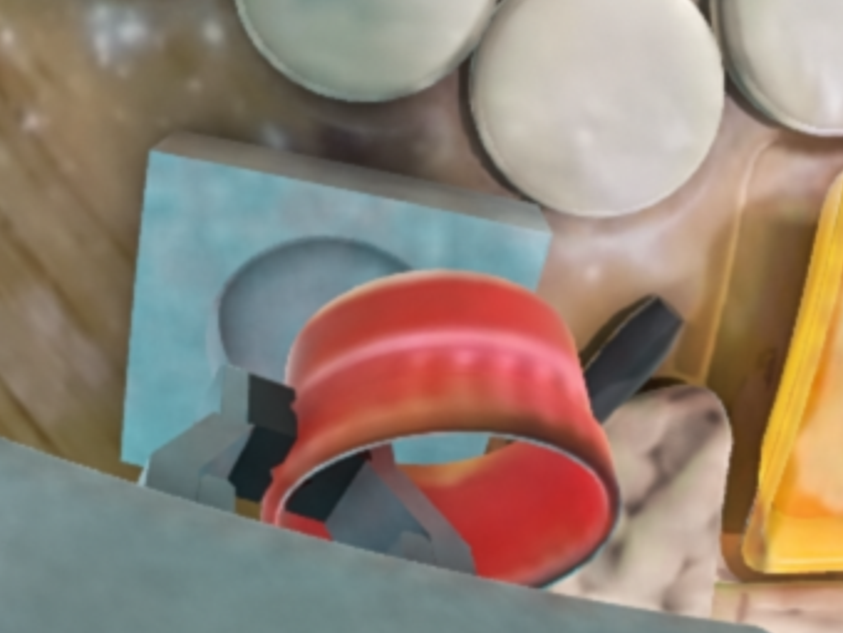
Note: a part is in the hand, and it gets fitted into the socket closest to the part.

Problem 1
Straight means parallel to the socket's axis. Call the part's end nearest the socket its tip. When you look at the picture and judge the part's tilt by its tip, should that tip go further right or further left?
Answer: The tip should go further right.
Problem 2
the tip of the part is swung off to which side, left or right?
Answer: left
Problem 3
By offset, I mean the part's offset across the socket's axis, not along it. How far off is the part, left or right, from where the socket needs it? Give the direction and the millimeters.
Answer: 26.6 mm right
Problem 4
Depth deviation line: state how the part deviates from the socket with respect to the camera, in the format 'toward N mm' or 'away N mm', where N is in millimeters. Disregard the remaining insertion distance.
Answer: toward 17.9 mm
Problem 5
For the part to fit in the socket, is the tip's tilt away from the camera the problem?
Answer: No
